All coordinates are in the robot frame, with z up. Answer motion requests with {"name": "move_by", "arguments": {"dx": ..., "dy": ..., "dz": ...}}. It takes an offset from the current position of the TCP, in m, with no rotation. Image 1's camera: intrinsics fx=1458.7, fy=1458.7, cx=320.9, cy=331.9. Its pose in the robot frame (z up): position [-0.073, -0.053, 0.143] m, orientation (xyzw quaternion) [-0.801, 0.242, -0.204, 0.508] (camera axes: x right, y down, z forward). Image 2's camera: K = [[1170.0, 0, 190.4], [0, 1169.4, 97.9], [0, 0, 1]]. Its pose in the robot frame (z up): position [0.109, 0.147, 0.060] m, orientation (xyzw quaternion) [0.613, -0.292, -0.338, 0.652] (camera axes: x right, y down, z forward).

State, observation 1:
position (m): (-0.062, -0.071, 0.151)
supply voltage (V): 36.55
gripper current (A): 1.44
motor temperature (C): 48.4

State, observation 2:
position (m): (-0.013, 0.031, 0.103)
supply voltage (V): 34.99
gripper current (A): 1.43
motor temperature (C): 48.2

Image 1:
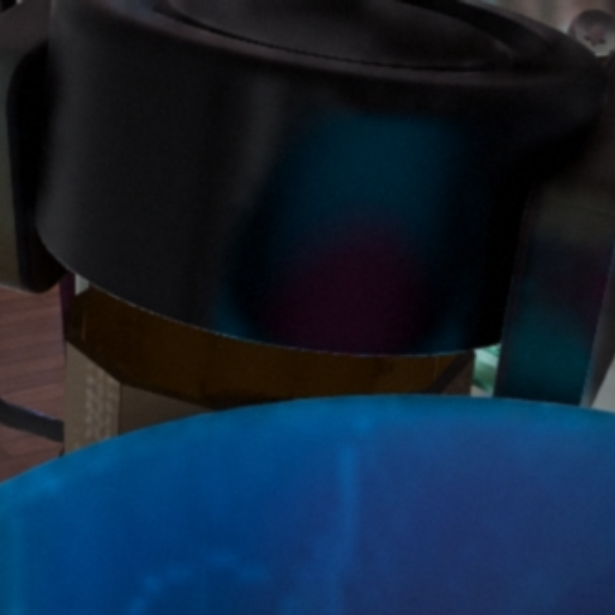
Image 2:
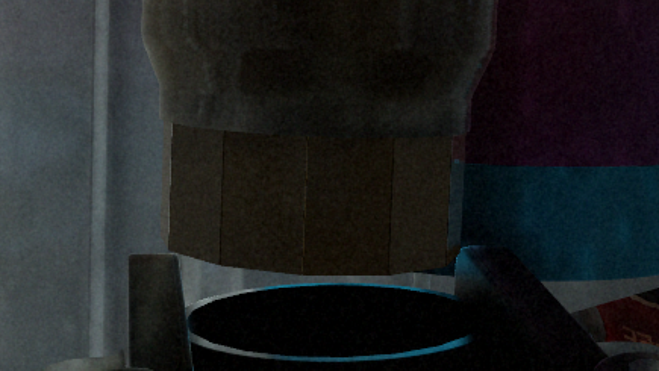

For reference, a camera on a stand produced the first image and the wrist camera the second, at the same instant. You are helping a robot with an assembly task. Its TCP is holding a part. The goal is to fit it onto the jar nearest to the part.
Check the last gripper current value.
1.43 A
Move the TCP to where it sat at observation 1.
{"name": "move_by", "arguments": {"dx": -0.049, "dy": -0.102, "dz": 0.048}}
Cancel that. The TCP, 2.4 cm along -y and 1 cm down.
{"name": "move_by", "arguments": {"dx": 0.000, "dy": -0.024, "dz": -0.010}}
